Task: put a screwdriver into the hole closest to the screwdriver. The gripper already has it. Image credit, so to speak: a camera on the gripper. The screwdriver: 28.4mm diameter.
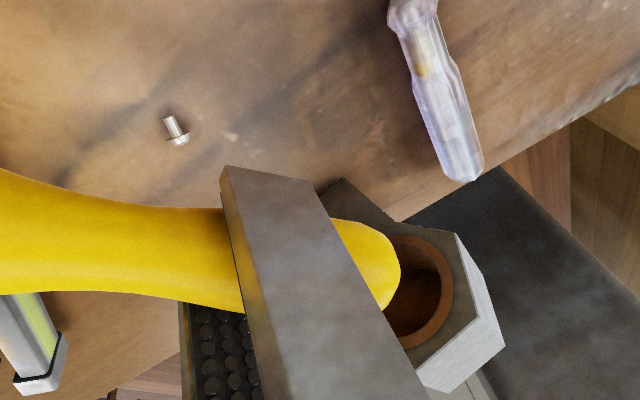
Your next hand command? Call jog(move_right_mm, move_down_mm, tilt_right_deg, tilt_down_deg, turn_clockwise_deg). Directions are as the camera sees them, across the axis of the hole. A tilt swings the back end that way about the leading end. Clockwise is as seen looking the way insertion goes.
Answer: jog(-1.7, 1.0, 25, -9, 0)
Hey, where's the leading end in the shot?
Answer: (384, 272)
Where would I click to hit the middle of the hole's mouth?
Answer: (393, 287)
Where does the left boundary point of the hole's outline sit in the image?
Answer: (351, 296)
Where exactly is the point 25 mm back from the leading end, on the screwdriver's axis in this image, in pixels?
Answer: (317, 266)
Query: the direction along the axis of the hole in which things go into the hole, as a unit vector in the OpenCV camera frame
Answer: [0.55, 0.49, 0.67]
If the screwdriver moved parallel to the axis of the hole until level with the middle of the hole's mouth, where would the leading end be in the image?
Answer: (397, 283)
